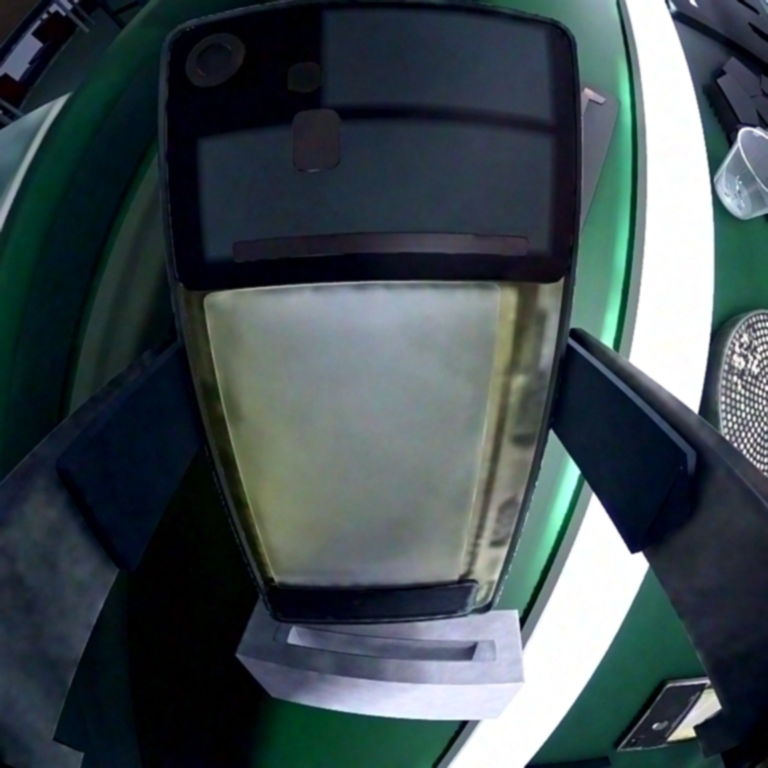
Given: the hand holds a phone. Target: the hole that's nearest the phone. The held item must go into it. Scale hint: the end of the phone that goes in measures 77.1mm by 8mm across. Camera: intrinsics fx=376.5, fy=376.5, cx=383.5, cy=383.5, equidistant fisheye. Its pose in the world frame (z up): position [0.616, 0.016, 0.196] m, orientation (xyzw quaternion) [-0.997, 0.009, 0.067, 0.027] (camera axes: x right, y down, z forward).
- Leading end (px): [383, 615]
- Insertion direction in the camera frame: [0.05, 0.90, 0.42]
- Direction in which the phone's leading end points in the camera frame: [0.01, 0.90, 0.43]
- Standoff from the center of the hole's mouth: 26.7 mm
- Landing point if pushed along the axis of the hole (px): [386, 646]
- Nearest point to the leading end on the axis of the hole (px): [378, 616]

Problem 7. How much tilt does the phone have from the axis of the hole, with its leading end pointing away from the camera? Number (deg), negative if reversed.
1

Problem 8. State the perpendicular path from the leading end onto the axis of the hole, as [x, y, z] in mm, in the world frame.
[-1.6, -0.3, 0.6]

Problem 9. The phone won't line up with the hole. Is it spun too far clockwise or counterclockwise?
It's spun 10° too far counterclockwise.

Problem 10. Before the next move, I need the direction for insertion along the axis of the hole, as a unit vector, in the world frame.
[-0.03, -0.88, -0.47]

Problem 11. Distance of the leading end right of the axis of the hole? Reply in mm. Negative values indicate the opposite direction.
1.8

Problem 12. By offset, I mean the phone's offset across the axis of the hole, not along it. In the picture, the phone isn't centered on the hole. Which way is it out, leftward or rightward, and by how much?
Rightward, 1.8 mm

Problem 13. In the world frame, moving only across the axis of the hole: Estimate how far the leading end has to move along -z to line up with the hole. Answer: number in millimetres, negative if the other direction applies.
-0.6

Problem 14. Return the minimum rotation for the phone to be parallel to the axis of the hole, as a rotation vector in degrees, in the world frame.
[0, -1, 2]

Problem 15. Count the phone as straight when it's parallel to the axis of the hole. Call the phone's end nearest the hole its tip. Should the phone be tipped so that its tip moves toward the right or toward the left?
Its tip should move toward the right.

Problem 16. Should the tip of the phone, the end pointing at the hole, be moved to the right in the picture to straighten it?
Yes
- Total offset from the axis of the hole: 1.8 mm
